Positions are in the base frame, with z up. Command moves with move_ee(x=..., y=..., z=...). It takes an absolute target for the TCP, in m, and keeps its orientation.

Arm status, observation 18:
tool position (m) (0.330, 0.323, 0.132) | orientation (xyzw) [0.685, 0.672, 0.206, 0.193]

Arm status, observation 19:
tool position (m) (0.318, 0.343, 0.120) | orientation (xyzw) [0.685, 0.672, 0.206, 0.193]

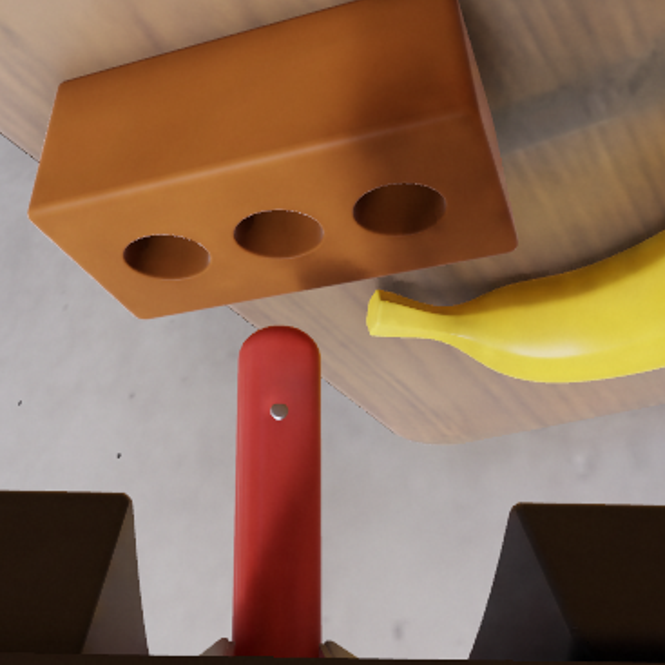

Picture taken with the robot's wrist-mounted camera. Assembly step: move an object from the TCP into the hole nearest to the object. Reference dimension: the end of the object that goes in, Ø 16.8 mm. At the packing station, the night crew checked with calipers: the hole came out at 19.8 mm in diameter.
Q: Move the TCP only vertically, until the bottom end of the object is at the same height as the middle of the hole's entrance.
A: move_ee(x=0.318, y=0.343, z=0.097)
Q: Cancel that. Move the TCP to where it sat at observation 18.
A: move_ee(x=0.330, y=0.323, z=0.132)
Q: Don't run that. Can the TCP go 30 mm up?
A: move_ee(x=0.318, y=0.343, z=0.150)
